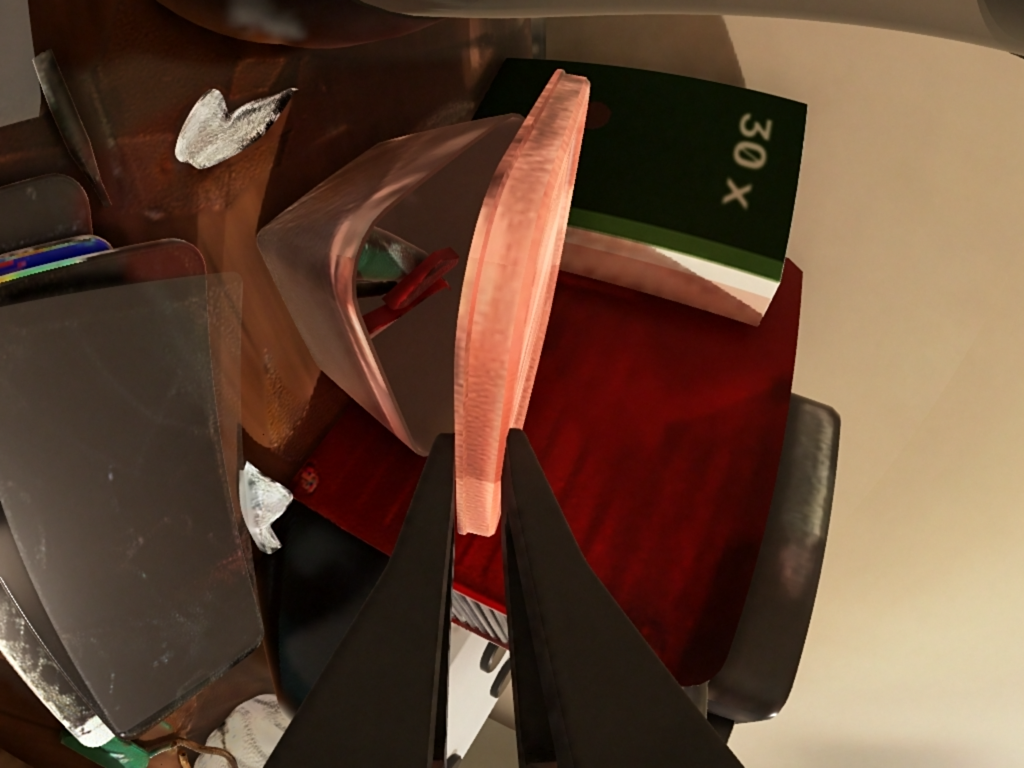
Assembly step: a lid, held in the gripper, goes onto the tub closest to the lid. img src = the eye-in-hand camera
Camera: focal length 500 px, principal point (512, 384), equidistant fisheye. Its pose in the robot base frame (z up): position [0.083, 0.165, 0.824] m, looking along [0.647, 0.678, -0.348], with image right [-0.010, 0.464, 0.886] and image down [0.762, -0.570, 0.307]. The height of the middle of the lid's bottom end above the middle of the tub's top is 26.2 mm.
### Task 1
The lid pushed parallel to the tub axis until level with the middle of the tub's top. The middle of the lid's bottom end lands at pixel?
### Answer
(432, 273)
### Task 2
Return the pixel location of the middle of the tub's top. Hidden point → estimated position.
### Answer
(475, 284)
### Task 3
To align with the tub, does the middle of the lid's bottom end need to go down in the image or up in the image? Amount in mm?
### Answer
down, 0.1 mm
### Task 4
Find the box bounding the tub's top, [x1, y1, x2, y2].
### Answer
[330, 97, 543, 476]
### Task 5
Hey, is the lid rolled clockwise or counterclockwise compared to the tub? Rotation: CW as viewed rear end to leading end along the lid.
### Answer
clockwise
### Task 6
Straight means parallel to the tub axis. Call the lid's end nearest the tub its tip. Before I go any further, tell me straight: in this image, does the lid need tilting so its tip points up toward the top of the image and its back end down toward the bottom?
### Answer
Yes
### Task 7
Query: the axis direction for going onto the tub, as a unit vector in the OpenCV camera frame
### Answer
[-0.89, -0.31, 0.35]
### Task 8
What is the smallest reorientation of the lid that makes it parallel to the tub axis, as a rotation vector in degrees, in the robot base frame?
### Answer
[16, -6, 0]
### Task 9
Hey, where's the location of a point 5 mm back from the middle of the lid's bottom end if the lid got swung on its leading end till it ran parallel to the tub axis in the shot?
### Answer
(529, 299)
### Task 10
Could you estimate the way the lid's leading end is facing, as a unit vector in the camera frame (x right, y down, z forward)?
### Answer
[-0.97, -0.21, 0.07]
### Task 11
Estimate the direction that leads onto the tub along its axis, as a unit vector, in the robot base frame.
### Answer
[0.00, 0.00, -1.00]
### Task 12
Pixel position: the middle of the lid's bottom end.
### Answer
(512, 294)
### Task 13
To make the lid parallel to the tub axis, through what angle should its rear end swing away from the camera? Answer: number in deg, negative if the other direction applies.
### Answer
-17
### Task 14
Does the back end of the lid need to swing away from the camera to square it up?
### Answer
No
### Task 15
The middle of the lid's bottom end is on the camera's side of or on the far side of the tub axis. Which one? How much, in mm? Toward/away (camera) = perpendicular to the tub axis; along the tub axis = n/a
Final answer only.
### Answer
camera's side, 27.9 mm
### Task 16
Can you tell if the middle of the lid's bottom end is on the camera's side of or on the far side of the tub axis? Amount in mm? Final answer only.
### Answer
camera's side, 27.9 mm
